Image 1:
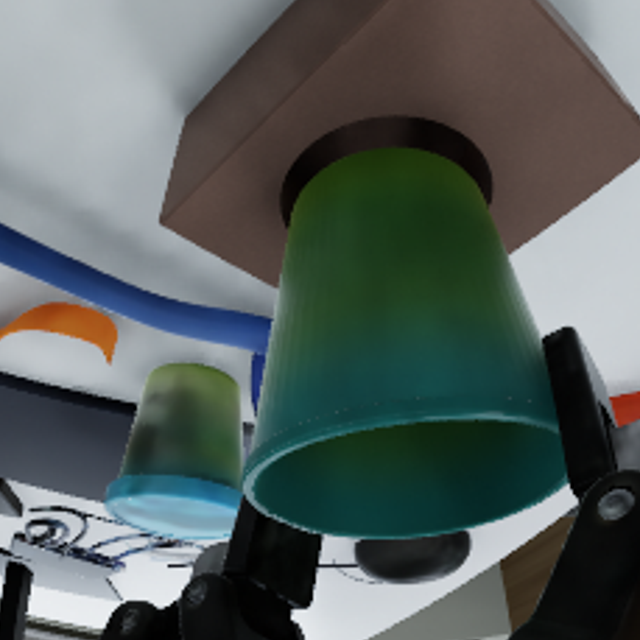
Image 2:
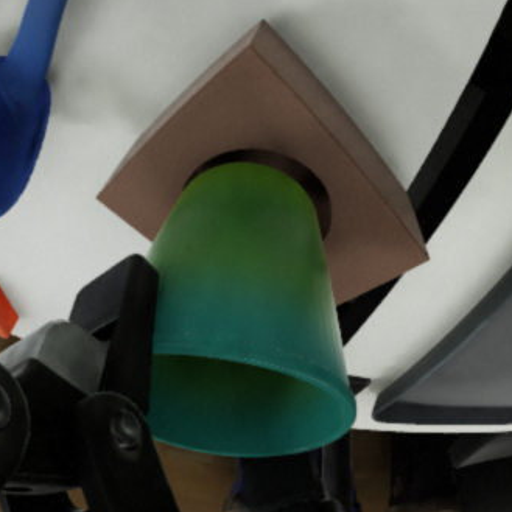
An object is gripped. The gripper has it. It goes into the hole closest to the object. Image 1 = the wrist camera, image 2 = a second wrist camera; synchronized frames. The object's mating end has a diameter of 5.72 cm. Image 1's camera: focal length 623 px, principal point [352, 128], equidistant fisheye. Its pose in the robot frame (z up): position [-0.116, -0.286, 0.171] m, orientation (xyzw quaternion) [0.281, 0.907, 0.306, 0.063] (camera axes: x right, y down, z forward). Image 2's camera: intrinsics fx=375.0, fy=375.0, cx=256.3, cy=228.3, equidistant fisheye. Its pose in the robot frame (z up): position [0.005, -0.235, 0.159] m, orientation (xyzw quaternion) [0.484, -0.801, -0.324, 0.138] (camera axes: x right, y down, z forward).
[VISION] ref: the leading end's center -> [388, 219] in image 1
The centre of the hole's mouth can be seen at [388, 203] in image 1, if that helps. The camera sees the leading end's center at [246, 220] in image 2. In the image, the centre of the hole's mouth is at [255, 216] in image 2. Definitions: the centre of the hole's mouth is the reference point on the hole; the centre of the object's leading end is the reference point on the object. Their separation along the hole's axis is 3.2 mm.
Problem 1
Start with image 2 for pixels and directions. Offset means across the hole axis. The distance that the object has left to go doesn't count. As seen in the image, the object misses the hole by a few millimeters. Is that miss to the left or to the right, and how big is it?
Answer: To the left, 2.9 mm
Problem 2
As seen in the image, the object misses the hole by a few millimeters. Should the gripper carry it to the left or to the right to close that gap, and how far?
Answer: To the right, 2.9 mm
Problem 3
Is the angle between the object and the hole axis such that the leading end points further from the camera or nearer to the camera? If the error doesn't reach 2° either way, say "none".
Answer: none
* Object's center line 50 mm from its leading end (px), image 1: [406, 379]
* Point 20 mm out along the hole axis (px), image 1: [396, 258]
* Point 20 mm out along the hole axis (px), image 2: [249, 253]
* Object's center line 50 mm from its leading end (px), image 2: [228, 332]
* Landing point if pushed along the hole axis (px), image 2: [247, 215]
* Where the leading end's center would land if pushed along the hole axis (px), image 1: [387, 211]
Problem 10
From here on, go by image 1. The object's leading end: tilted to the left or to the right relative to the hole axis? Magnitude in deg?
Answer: Right, 1°
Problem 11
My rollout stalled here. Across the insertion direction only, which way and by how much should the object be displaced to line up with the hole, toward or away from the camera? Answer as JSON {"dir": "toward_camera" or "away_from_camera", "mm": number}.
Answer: {"dir": "toward_camera", "mm": 2.8}
